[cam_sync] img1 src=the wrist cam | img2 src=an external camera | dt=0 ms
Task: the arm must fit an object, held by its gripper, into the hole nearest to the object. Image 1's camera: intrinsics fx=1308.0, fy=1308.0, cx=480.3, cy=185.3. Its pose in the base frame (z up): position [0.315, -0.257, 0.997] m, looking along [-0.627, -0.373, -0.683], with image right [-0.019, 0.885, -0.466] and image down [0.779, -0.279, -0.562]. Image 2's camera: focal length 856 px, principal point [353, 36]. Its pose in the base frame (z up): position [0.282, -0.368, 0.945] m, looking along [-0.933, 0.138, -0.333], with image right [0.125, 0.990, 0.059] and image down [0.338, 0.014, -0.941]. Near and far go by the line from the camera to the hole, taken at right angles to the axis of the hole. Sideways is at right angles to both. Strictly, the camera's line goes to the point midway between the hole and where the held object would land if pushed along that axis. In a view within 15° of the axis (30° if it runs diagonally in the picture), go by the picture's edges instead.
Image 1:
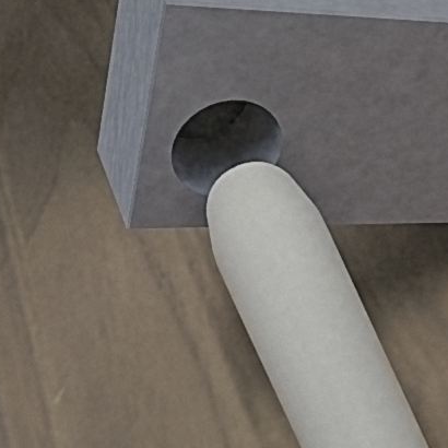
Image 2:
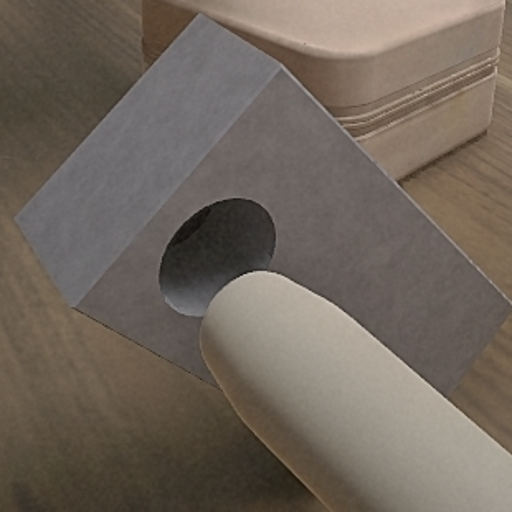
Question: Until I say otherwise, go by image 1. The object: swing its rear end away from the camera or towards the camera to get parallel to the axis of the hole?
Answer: Away

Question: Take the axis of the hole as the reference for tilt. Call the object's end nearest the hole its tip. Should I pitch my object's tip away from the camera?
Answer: No.

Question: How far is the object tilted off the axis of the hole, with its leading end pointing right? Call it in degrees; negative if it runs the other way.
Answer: 1.5

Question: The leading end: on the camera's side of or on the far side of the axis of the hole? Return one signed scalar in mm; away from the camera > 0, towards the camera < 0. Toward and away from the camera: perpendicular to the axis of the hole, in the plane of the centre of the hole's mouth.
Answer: 4

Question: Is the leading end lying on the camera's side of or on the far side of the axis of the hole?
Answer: Far side

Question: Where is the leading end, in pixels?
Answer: [248, 194]

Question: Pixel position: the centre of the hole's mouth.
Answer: [227, 149]

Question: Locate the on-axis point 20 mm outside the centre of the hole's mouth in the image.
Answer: [263, 219]

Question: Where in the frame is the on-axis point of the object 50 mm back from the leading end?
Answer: [335, 386]

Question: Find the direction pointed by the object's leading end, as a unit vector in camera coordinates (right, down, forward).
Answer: [-0.36, -0.49, 0.80]

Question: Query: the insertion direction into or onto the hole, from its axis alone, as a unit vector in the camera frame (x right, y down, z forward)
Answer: [-0.41, -0.55, 0.73]

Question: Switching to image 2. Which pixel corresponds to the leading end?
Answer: [240, 314]

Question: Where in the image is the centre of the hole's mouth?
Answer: [219, 257]

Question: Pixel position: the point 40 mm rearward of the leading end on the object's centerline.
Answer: [442, 503]

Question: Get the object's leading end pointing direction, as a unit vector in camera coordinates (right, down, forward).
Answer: [-0.59, -0.20, 0.78]

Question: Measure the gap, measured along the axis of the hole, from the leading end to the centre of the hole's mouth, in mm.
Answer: 8 mm

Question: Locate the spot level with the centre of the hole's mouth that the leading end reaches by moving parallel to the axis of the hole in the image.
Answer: [211, 282]

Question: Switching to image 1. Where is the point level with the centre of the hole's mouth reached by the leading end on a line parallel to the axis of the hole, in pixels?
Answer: [234, 166]
